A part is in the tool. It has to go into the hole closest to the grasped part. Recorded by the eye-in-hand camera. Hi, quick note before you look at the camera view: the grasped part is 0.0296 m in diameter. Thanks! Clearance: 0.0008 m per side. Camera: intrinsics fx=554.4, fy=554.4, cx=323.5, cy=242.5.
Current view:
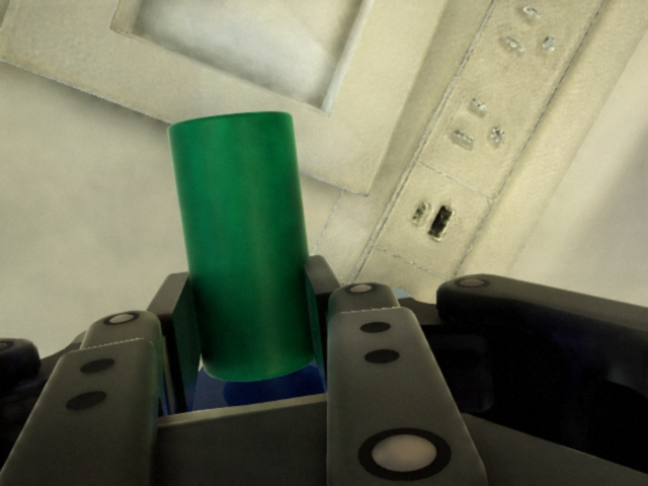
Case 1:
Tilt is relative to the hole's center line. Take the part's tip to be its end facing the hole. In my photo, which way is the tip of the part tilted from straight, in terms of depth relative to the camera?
Toward the camera
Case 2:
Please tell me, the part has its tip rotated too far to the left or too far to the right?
Too far to the right.
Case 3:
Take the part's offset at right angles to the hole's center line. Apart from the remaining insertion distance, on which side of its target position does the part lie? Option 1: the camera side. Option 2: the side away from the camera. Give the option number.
1
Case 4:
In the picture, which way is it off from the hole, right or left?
left
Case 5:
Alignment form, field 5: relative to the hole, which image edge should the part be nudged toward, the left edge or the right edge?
Right edge
